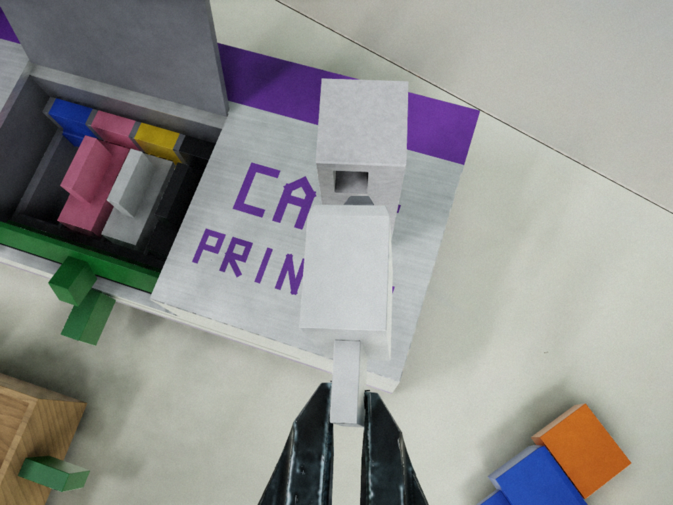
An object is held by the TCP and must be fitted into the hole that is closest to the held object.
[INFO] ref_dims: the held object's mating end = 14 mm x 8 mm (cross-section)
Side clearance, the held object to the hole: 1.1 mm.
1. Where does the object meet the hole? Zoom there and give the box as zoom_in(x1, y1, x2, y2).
zoom_in(220, 100, 510, 390)
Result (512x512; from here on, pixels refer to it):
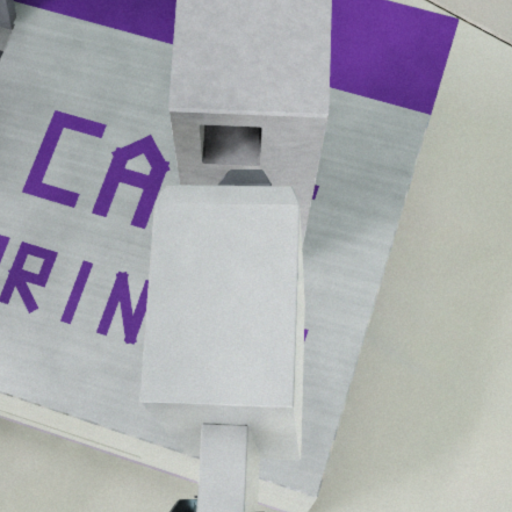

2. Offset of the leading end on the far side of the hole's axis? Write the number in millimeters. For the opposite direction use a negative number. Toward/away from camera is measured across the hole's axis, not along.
-8.9

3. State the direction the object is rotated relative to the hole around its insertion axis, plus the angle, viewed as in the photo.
counterclockwise, 4°

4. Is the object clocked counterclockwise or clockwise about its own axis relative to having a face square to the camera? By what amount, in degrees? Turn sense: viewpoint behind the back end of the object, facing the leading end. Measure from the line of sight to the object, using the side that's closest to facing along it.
5° counterclockwise

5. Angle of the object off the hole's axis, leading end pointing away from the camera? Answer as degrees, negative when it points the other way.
1

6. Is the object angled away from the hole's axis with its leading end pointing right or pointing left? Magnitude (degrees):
0°

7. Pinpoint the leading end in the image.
[248, 182]

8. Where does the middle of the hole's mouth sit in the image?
[230, 146]

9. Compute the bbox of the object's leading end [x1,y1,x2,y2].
[224, 166, 271, 198]

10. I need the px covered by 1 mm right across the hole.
6.0

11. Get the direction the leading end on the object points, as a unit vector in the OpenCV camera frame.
[0.06, -0.95, 0.31]

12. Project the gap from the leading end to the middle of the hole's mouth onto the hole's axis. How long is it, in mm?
9.9 mm

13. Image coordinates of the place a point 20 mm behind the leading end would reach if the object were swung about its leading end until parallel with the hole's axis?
[242, 306]

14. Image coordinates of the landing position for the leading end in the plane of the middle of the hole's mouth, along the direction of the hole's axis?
[251, 124]

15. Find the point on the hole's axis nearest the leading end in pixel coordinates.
[227, 201]
